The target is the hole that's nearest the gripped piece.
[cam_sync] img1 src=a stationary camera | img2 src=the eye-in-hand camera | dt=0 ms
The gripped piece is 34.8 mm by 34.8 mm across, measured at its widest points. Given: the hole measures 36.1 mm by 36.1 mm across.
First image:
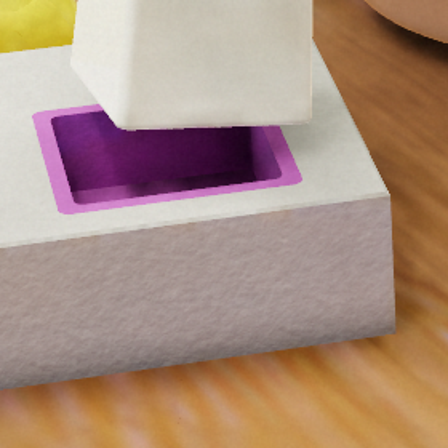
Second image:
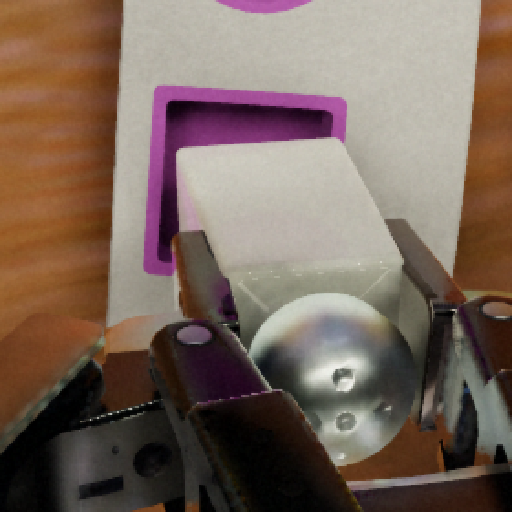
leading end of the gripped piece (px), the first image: (188, 95)
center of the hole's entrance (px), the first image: (164, 146)
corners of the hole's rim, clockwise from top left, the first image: (49, 117), (247, 92), (284, 178), (74, 205)
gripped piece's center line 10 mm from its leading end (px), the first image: (192, 41)
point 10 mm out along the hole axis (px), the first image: (159, 95)
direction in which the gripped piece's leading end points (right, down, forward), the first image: [-0.09, 0.91, 0.40]
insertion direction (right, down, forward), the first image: [0.04, 0.86, 0.51]
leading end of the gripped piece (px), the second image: (260, 220)
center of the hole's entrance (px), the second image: (244, 187)
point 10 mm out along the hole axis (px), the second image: (247, 195)
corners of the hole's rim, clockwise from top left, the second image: (166, 99), (333, 110), (318, 272), (156, 262)
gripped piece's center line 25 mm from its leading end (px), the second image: (281, 267)
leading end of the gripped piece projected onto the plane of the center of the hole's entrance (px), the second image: (257, 212)
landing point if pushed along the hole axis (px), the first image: (192, 134)

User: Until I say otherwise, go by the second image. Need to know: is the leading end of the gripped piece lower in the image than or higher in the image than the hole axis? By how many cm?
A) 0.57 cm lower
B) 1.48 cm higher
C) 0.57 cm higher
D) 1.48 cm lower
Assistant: A

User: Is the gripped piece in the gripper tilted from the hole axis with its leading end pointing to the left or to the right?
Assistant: left

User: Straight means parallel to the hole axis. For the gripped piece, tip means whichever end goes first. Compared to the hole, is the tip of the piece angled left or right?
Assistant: Left.

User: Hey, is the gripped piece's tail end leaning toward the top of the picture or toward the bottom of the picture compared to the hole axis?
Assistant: down

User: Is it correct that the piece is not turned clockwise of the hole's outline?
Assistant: Yes

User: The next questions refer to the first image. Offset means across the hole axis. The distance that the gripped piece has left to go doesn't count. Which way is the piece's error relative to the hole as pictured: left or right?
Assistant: Right

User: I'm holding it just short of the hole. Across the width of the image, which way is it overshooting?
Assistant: To the right.
